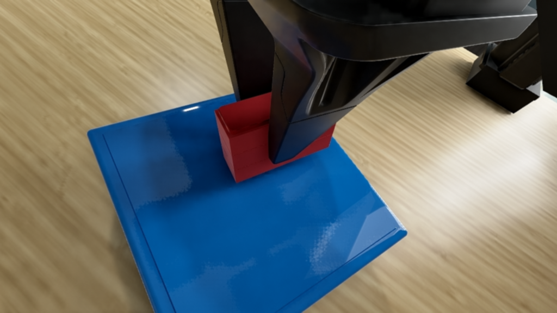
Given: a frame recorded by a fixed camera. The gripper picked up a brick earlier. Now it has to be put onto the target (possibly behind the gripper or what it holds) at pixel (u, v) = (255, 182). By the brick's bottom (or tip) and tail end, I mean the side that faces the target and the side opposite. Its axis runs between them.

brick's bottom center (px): (277, 151)
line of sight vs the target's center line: 26°
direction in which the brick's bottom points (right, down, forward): [-0.04, 0.61, 0.79]
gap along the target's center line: 5.3 mm
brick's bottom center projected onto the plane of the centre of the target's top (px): (275, 157)

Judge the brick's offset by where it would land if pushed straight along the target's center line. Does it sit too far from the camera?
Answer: Yes.

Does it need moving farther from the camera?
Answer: No.

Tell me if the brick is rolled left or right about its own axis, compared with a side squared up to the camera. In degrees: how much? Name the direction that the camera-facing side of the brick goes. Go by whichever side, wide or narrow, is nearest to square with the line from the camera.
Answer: right, 30°

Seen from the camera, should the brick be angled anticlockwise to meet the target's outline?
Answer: Yes

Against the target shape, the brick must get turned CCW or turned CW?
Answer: CCW

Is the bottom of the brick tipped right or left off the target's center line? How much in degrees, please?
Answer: right, 12°

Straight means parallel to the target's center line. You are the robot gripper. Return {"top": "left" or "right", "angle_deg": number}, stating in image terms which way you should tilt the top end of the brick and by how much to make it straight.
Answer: {"top": "right", "angle_deg": 12}

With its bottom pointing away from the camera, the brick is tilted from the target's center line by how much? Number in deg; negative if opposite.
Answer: -3

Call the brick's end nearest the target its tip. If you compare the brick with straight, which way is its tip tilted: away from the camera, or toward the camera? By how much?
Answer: Toward the camera, 3 degrees
